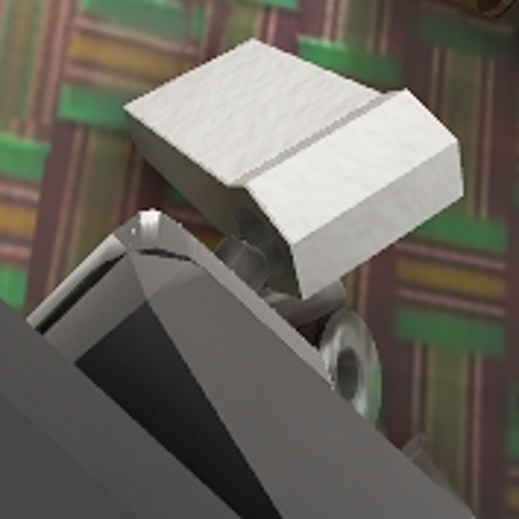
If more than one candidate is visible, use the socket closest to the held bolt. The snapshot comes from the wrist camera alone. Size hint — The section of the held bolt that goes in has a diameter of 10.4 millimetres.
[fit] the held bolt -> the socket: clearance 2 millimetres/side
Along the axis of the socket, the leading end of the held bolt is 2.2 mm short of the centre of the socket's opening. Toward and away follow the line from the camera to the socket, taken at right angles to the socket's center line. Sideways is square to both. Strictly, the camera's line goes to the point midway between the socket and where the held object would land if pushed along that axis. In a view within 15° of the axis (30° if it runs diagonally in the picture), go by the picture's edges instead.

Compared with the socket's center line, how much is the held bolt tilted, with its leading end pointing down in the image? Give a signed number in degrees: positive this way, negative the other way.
-21

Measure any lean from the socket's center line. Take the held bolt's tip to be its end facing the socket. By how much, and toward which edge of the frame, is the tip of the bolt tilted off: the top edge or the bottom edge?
21° toward the top edge

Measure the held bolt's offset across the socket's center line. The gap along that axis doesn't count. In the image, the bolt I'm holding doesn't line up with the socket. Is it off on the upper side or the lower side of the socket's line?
lower

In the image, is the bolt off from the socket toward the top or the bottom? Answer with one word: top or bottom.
bottom

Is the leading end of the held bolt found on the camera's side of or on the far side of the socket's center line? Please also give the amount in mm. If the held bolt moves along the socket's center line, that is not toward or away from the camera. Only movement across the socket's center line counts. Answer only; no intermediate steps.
Far side, 1.5 mm

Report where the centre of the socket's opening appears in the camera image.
(258, 240)

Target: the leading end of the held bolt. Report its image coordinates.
(249, 251)

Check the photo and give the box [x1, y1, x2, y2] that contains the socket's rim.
[234, 204, 283, 276]

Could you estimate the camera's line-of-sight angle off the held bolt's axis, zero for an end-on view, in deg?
71°

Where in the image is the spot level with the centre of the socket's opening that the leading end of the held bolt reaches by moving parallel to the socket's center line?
(258, 245)
